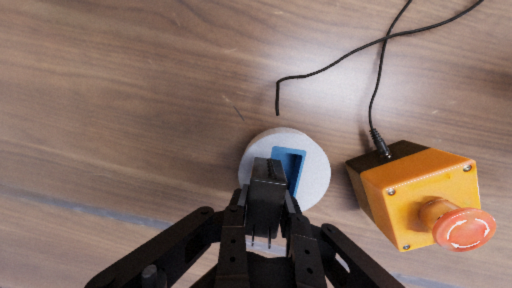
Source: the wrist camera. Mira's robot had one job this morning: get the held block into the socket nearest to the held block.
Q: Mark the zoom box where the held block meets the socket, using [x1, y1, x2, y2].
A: [220, 120, 340, 240]
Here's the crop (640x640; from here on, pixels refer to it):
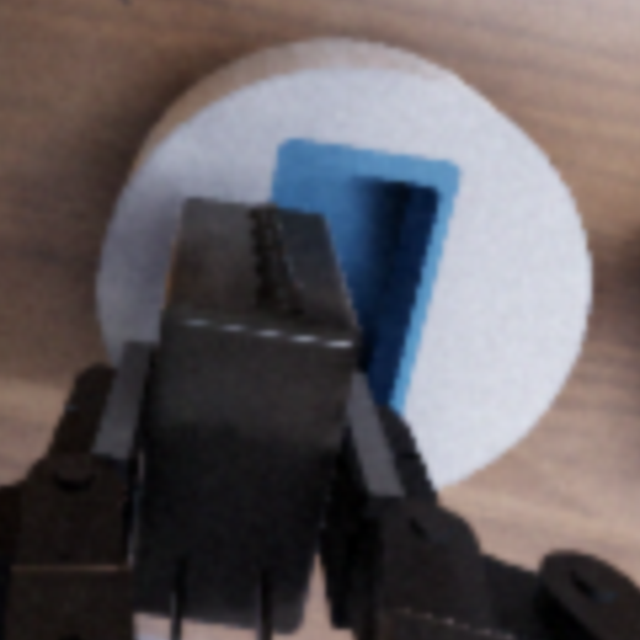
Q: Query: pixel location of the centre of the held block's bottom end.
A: [235, 328]
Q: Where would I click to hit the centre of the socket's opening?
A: [339, 307]
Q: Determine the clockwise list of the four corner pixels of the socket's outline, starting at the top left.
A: [290, 165], [443, 187], [383, 436], [244, 414]
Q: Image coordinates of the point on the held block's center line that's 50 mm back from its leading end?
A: [236, 508]
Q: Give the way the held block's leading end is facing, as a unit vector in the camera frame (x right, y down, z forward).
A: [0.05, -0.29, 0.96]
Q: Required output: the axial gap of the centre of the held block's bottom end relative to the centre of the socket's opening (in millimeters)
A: 5 mm
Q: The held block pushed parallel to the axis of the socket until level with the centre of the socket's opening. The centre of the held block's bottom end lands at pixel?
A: [235, 317]
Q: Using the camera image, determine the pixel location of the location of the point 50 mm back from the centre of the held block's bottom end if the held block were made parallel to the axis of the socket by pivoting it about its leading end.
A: [233, 505]
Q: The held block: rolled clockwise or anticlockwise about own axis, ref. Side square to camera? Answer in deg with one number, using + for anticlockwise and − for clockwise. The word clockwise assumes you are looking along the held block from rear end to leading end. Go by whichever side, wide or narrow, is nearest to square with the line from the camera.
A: -8
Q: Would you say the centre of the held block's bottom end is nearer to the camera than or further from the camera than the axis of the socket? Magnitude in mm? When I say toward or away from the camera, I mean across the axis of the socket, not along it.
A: 0 mm
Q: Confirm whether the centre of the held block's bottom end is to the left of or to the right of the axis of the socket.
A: left
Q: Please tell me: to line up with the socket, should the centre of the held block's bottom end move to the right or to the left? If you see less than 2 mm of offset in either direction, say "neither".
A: right
